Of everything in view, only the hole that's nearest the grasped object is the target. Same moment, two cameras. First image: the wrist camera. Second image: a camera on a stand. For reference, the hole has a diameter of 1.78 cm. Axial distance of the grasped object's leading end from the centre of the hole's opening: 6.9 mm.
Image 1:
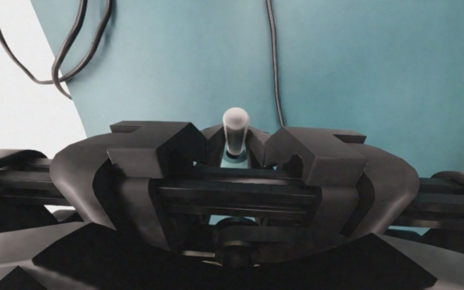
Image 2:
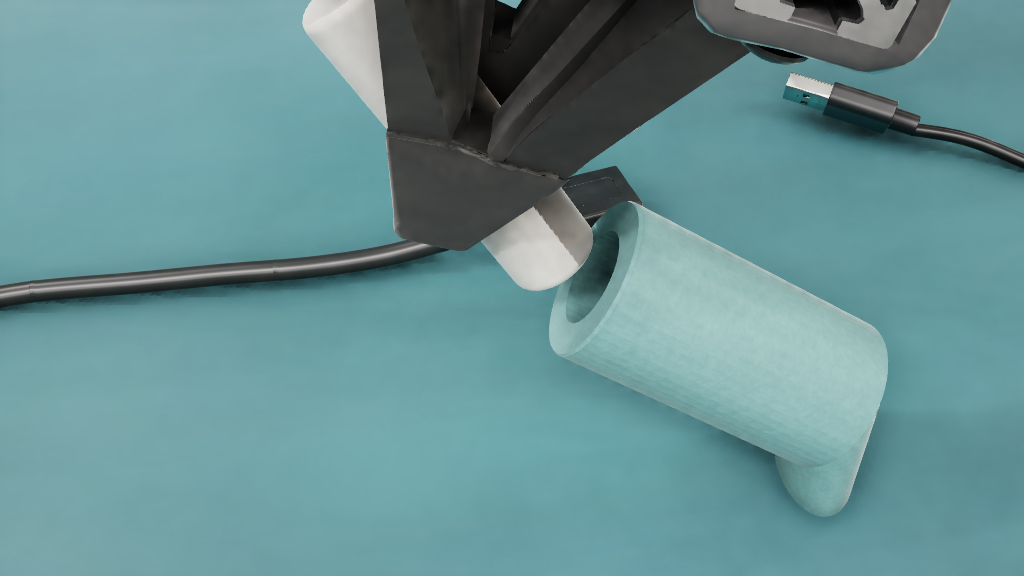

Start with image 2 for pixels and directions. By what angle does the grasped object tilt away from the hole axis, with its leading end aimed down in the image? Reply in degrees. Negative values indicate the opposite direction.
22
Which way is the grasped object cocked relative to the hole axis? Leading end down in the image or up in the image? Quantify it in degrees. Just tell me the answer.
Down, 22 degrees
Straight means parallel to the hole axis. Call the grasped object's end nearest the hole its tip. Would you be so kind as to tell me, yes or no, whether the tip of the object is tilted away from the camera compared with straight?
Yes
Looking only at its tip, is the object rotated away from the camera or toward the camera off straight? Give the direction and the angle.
Away from the camera, 18°
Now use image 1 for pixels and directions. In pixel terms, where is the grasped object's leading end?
(235, 147)
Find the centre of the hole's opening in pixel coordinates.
(234, 152)
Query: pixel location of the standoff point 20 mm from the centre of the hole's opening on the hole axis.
(235, 138)
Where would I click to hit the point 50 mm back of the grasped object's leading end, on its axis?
(236, 124)
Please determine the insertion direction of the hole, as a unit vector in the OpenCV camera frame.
[-0.03, 0.73, 0.68]
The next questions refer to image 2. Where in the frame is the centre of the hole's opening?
(591, 276)
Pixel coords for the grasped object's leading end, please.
(557, 260)
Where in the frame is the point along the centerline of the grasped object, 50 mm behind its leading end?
(380, 33)
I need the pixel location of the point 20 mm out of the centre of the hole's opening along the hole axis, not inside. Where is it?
(491, 227)
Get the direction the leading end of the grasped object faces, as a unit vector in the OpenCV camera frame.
[0.54, 0.65, 0.54]
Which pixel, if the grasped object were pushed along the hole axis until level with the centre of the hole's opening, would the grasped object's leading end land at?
(590, 276)
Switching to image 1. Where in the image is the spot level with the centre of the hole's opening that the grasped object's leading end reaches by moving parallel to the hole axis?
(234, 152)
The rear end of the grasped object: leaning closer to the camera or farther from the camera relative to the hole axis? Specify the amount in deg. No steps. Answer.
Closer, 28 degrees
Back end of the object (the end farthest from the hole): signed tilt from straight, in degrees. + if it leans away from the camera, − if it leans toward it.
-28°
